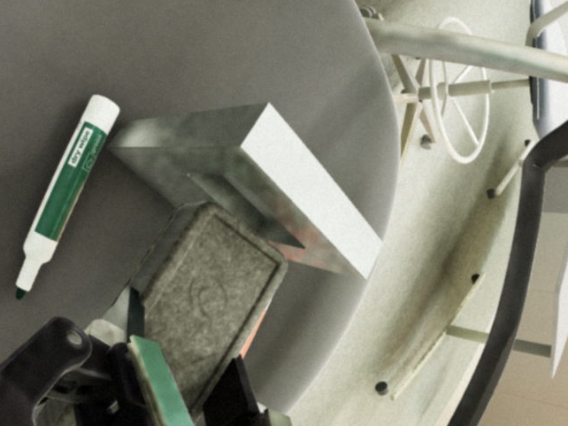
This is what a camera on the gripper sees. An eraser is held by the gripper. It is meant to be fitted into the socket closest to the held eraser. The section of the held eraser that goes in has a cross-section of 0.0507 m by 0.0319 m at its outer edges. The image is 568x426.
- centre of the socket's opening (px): (246, 211)
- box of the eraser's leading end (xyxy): [184, 197, 290, 256]
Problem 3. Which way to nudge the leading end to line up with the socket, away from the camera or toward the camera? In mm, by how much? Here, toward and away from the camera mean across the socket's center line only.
toward, 1.5 mm
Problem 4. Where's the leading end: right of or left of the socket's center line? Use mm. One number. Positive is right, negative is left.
-0.1
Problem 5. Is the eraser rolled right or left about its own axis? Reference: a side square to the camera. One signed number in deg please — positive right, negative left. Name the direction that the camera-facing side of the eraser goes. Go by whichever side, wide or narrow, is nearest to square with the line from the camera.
25
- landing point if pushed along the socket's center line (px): (245, 212)
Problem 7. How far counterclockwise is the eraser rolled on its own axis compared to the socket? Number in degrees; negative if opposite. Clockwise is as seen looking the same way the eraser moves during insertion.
11
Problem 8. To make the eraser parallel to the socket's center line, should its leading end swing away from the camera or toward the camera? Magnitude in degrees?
toward, 2 degrees
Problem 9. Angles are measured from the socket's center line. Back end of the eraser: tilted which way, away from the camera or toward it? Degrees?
Toward the camera, 2°
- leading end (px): (236, 228)
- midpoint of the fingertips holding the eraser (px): (172, 335)
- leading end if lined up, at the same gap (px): (236, 227)
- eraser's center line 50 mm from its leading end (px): (176, 325)
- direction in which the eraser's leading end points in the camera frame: [0.51, -0.77, 0.39]
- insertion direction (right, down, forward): [0.53, -0.77, 0.36]
